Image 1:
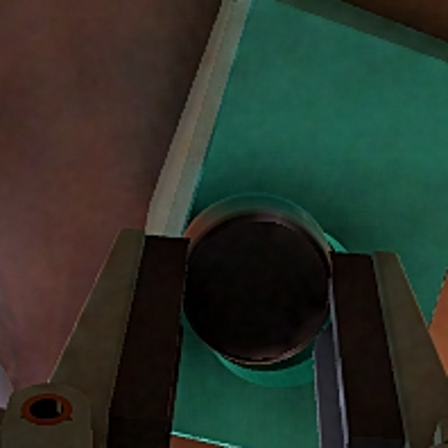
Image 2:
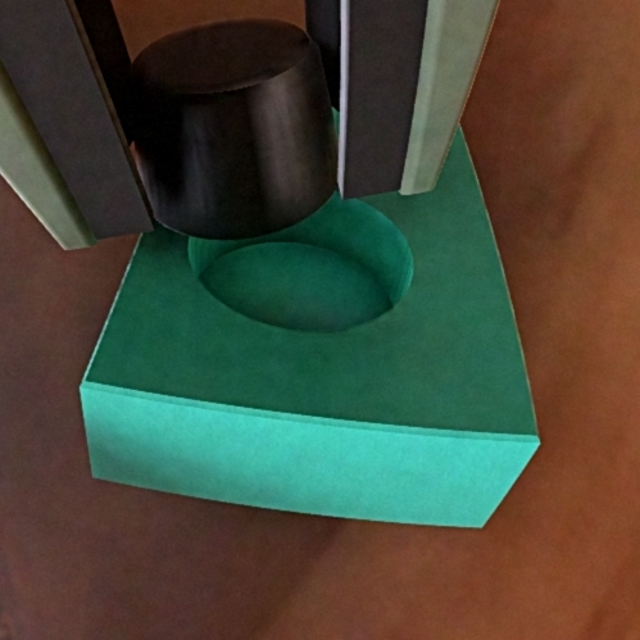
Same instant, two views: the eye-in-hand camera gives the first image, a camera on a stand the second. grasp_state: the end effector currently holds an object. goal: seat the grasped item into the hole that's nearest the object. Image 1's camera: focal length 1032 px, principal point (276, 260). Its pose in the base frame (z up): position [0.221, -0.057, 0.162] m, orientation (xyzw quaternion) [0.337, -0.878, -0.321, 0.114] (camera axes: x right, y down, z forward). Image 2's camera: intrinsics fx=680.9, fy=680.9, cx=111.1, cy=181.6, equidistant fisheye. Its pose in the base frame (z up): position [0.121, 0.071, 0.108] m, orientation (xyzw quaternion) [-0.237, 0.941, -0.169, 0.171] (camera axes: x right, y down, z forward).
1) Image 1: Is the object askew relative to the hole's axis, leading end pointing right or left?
Right
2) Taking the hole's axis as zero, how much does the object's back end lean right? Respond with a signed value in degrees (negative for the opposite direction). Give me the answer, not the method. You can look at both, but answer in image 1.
-11
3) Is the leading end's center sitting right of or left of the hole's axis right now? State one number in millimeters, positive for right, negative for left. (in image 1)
-7.5
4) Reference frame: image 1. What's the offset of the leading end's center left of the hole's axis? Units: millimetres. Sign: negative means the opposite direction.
7.5
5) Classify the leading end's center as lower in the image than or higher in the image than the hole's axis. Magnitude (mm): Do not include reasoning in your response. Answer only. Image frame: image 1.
8.4 mm higher
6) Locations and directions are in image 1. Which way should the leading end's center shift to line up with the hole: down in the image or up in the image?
Down
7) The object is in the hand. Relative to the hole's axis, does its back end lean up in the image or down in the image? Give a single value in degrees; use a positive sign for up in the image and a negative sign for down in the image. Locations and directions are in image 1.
1
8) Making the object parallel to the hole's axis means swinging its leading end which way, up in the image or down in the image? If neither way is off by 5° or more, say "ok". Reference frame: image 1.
ok
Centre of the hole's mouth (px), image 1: (284, 306)
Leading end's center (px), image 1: (254, 271)
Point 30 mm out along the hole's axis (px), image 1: (329, 343)
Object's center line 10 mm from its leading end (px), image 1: (255, 280)
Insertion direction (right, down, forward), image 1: [-0.23, -0.16, 0.96]
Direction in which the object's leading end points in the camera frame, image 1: [-0.05, -0.15, 0.99]
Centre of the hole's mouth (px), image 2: (302, 248)
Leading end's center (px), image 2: (241, 176)
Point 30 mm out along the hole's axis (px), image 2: (326, 47)
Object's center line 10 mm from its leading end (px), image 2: (231, 115)
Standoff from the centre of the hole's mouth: 7.1 mm
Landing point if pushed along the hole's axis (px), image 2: (238, 216)
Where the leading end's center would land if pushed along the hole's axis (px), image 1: (246, 264)
